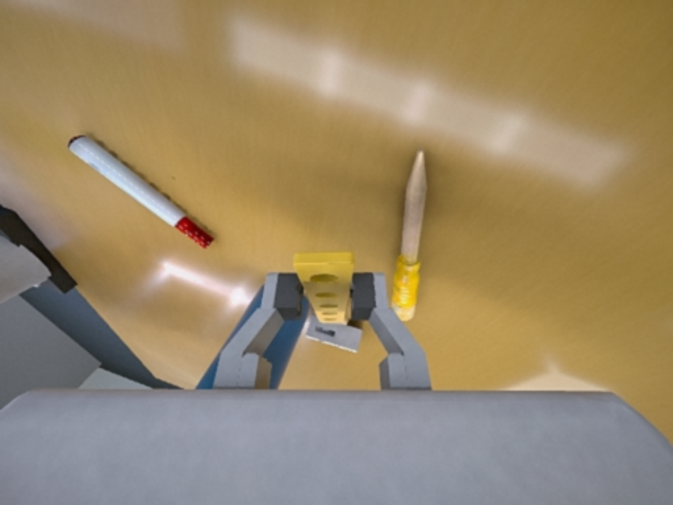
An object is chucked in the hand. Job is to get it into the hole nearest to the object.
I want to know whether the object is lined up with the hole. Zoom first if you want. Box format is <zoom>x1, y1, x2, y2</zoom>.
<zoom>240, 240, 380, 380</zoom>
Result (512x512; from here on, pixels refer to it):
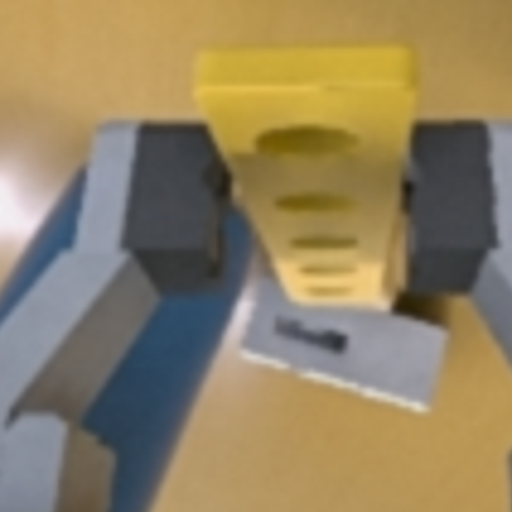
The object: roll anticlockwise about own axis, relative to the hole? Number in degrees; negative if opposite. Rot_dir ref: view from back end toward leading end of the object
+16.3
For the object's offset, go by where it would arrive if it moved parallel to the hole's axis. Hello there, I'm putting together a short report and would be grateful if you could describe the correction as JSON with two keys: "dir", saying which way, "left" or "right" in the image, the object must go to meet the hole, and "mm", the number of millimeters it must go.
{"dir": "left", "mm": 9.1}
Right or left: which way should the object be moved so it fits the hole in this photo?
left
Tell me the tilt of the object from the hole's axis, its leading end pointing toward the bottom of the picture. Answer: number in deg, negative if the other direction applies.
-1.1
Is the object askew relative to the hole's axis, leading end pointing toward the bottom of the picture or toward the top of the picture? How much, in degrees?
Up, 1.1°
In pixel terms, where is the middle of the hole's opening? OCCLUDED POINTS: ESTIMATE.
(310, 334)
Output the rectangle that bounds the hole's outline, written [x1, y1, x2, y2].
[272, 314, 348, 354]
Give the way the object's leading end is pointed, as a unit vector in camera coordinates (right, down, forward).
[-0.01, 0.40, 0.92]
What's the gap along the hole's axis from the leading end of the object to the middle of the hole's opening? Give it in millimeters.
Hard to tell from nearly end-on: roughly 54 to 84 mm. A look from the side would settle it.
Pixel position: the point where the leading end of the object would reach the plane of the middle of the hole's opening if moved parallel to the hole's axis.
(339, 322)
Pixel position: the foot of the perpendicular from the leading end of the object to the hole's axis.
(297, 305)
